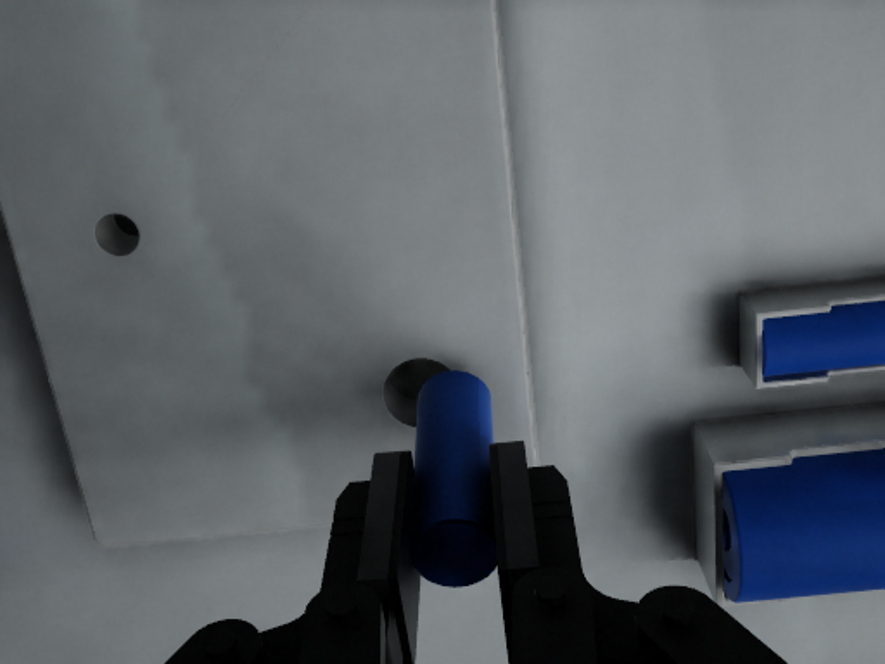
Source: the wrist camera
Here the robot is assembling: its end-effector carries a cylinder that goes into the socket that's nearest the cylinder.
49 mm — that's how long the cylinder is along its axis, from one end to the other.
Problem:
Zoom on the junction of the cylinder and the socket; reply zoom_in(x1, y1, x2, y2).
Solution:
zoom_in(310, 360, 590, 640)
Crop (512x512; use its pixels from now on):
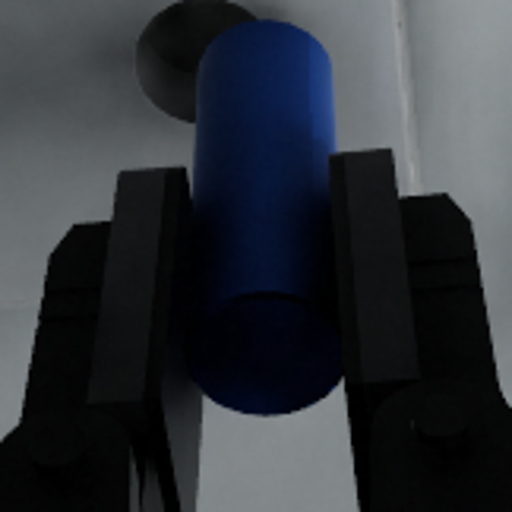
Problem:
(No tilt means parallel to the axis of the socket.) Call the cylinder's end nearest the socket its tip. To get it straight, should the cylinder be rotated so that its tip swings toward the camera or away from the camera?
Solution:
Away from the camera
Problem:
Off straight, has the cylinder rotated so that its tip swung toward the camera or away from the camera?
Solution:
Toward the camera
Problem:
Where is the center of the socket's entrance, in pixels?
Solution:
(204, 62)
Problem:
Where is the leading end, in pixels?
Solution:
(265, 74)
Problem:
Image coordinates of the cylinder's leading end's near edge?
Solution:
(266, 17)
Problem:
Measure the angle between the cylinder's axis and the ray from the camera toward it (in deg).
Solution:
34
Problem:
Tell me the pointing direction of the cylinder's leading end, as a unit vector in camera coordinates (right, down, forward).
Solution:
[0.01, -0.51, 0.86]
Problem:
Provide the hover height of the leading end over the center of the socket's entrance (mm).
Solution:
3
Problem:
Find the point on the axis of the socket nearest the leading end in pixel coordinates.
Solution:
(204, 74)
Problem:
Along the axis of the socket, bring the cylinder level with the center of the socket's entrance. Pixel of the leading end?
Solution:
(264, 62)
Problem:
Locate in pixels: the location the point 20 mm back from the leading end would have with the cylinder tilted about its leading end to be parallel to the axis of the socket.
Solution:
(267, 154)
